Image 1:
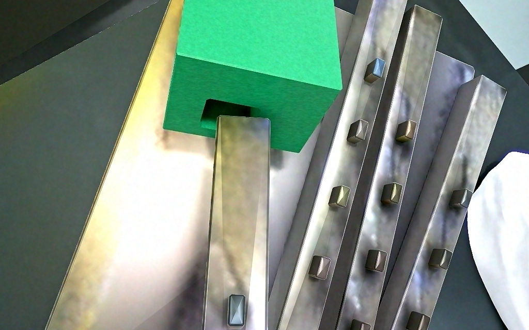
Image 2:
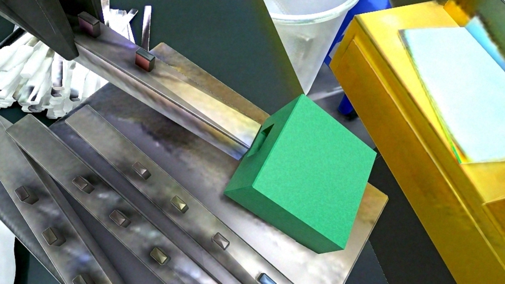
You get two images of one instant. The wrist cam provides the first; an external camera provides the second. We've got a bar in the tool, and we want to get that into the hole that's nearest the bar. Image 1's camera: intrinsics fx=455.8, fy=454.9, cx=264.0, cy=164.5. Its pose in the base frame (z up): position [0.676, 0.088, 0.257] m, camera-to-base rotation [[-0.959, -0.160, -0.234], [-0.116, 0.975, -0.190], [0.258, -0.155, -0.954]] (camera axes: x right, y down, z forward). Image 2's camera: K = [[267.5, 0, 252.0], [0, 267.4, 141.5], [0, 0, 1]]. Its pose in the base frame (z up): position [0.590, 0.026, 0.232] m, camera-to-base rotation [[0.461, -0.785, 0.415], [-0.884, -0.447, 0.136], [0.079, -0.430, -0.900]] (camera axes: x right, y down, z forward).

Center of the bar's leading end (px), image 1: x=242, y=127
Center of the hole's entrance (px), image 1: x=229, y=118
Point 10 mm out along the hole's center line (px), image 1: x=227, y=141
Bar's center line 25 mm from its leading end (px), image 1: x=240, y=193
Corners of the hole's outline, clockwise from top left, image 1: x=206, y=97, x=261, y=108, x=248, y=135, x=198, y=126
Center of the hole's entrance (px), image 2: x=260, y=140
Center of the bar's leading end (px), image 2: x=251, y=143
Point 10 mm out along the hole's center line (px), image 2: x=245, y=129
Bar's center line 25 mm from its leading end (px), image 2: x=210, y=117
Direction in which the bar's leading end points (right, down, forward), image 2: [0.84, 0.53, 0.12]
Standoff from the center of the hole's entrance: 3.7 mm
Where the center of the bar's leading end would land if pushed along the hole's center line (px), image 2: x=256, y=147
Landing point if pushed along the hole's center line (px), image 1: x=243, y=118
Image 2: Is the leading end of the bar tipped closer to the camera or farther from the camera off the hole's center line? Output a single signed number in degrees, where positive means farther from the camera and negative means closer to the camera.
-4.7
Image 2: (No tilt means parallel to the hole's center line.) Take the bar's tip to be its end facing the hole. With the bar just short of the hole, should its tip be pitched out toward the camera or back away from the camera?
Back away from the camera
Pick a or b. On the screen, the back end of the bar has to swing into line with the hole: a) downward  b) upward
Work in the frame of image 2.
b
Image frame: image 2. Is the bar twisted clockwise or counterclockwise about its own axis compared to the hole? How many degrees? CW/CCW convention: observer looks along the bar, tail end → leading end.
11.1° counterclockwise
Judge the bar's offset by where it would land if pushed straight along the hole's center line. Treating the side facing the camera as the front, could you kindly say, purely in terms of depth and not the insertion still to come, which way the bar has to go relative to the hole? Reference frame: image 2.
Toward the back
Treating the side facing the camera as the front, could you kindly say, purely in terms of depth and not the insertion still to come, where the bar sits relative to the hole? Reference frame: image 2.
In front of it
